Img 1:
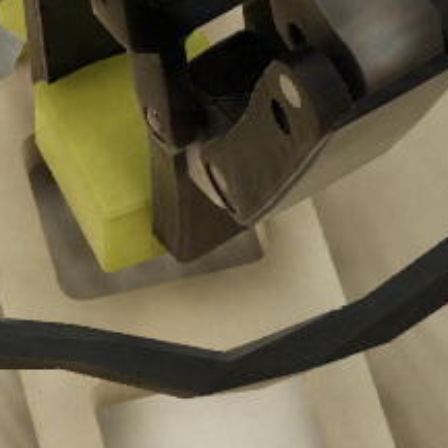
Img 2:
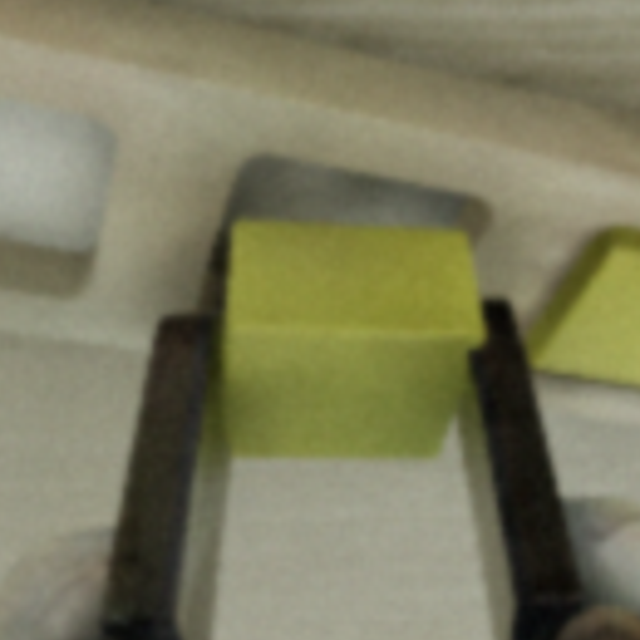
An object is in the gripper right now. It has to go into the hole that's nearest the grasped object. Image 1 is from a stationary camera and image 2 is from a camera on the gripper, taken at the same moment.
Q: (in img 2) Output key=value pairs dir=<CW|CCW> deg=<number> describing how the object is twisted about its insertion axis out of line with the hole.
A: dir=CCW deg=10

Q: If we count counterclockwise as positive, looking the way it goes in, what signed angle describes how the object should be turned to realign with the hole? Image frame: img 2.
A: -10°

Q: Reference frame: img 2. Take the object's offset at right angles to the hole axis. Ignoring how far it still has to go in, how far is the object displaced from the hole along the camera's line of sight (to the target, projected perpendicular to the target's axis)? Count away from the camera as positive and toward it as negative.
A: +1.9 mm

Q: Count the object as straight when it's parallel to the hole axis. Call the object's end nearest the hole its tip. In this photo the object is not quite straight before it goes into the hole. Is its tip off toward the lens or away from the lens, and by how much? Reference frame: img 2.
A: Toward the lens, 3°

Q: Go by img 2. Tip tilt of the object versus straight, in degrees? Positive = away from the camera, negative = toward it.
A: -3°
